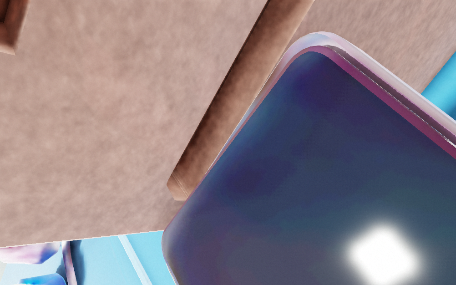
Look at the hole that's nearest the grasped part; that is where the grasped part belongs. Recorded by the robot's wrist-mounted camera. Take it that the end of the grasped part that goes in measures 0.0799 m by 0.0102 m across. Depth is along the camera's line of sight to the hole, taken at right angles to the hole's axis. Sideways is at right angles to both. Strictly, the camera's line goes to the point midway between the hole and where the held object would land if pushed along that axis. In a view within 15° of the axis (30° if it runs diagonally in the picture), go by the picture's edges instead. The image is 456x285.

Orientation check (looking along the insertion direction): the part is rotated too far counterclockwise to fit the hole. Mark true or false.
True

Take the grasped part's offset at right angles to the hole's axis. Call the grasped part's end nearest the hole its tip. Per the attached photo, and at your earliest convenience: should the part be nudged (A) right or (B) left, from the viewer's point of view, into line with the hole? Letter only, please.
A

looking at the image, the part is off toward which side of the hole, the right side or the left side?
the left side

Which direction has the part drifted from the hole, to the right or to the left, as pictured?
It has drifted to the left.

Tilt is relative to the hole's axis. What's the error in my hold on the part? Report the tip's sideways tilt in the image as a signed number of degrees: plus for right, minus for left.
3°

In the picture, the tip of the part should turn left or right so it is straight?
left

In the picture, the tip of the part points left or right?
right

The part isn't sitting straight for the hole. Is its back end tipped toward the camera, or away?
Away
